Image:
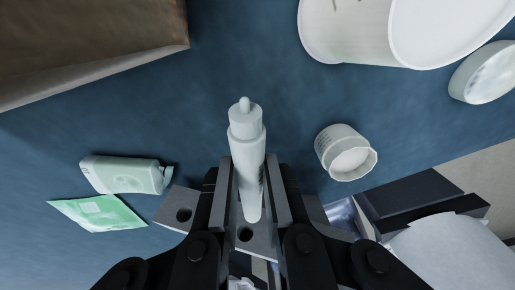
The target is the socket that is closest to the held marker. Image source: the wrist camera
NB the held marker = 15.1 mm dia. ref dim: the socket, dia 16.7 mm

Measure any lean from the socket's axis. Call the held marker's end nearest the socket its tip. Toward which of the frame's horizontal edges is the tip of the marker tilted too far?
Toward the bottom edge

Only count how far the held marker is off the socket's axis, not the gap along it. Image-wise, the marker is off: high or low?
High

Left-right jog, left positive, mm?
8 mm
